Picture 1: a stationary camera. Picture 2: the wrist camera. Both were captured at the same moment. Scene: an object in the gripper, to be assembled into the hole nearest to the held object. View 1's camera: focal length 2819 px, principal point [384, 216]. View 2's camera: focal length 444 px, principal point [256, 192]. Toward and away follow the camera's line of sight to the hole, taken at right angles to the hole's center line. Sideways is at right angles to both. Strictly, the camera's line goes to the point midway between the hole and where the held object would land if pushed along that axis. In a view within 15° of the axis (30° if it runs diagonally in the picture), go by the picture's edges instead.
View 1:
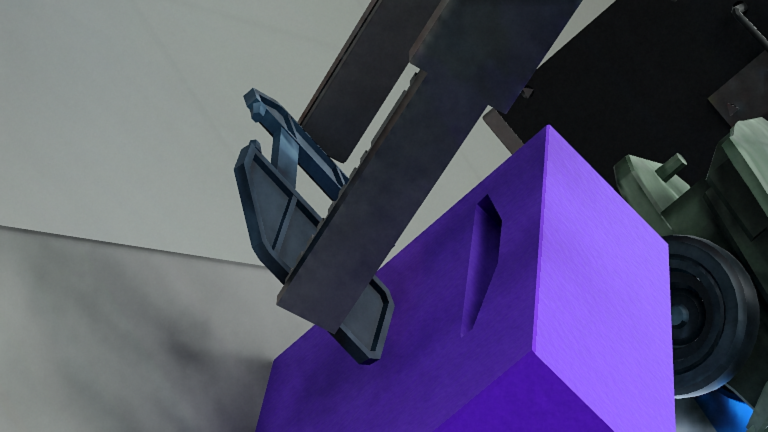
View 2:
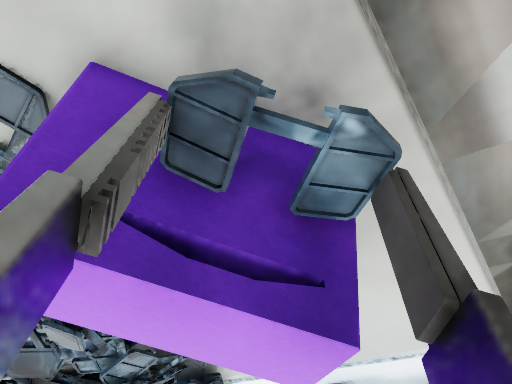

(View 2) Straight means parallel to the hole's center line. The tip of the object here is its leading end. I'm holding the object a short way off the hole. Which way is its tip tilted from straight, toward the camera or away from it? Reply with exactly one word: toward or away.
away
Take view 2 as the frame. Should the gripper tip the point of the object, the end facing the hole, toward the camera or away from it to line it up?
Toward the camera
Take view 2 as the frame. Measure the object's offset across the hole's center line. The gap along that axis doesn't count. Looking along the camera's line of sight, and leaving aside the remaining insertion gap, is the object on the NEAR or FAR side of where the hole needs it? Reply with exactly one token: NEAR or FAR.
FAR
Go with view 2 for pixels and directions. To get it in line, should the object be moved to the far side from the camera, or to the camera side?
To the camera side, 21.4 mm.
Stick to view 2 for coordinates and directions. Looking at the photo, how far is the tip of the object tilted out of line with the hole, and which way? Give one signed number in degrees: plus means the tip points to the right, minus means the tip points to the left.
4°
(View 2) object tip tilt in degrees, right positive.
4
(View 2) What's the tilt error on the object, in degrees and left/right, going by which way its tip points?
4° right
